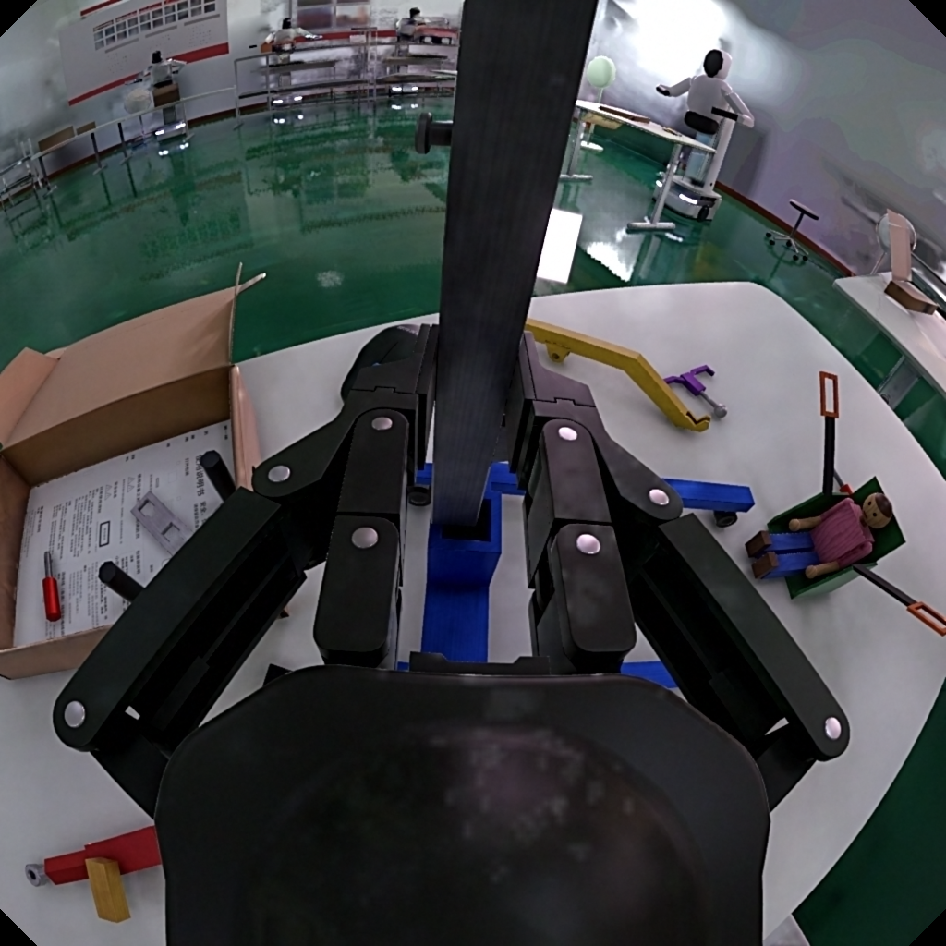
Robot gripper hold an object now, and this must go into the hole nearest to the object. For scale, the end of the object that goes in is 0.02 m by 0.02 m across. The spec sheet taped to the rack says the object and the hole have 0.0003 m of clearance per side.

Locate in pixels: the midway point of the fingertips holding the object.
(473, 355)
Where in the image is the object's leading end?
(454, 505)
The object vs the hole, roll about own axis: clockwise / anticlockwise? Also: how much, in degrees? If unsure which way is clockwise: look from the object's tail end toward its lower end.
anticlockwise, 1°
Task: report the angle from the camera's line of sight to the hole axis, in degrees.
30°
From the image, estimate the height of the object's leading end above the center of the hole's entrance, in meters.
0.002 m
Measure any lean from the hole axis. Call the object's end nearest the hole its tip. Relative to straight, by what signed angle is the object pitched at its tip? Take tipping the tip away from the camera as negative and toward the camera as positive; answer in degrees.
-4°
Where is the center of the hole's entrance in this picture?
(466, 518)
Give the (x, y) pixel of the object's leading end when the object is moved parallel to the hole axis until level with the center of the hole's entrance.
(454, 507)
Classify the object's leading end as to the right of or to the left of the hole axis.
left
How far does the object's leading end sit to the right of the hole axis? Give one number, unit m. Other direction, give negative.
-0.006
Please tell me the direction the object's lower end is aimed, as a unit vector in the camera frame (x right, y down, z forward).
[-0.10, 0.52, 0.85]
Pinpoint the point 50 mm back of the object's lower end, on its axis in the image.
(462, 440)
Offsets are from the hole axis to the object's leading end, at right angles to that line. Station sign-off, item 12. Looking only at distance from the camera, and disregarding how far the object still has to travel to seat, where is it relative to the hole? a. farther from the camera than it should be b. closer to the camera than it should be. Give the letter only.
a
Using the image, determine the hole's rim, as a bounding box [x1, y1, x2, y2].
[440, 496, 490, 541]
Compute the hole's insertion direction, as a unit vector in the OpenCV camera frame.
[-0.10, 0.58, 0.81]
